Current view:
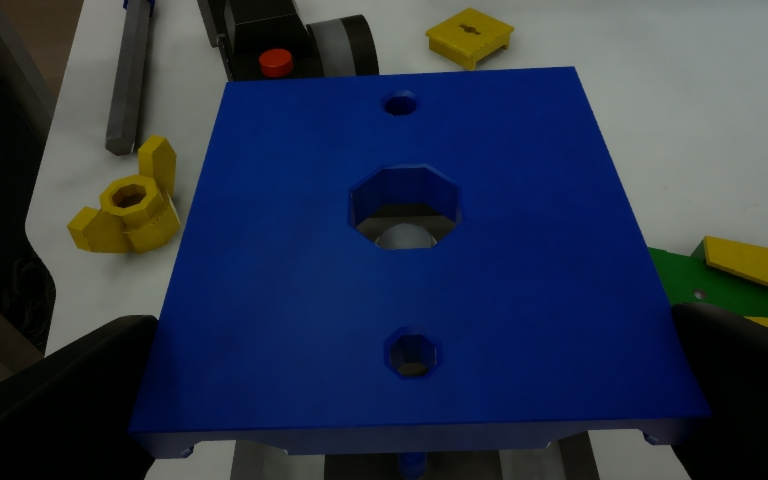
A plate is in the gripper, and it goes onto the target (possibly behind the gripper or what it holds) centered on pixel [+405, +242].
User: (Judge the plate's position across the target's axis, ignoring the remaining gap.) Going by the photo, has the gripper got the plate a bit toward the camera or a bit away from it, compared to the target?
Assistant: A bit toward the camera, 1.9 mm.
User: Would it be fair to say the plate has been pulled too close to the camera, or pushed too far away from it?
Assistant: pulled
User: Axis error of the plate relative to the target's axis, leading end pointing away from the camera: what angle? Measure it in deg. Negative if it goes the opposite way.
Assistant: +1
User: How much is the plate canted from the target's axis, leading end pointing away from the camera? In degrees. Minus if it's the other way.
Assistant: +1
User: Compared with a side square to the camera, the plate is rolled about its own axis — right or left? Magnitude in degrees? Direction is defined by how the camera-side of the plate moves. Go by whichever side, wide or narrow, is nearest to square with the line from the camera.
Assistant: Right, 1°
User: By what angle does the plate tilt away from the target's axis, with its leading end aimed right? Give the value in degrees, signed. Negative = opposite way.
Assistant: 0
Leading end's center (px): (406, 242)
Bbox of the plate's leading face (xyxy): [154, 105, 685, 459]
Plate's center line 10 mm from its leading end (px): (405, 211)
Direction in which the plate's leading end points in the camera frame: [0.04, 0.63, 0.77]
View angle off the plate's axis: 39°
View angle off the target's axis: 40°
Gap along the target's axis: 2.2 mm
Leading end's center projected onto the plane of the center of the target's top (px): (406, 248)
